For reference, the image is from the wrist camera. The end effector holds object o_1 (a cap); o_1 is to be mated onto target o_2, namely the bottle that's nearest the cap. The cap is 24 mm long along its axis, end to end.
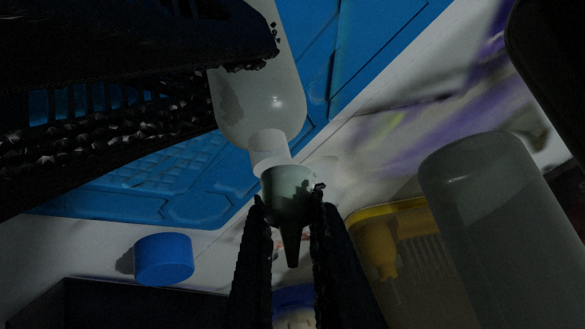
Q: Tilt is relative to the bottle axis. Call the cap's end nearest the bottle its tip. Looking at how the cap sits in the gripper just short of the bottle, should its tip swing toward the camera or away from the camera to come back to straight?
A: Its tip should swing 5° away from the camera.
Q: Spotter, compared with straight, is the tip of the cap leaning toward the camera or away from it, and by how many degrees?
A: Toward the camera, 5°
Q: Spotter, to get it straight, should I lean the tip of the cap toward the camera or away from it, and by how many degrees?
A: Away from the camera, 5°
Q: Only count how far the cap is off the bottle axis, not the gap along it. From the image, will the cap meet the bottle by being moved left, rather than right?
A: Yes
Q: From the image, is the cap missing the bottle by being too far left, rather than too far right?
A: No
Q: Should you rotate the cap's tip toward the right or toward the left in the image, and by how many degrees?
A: Toward the left, 10°
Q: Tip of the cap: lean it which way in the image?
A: Left
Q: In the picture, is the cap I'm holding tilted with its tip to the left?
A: No
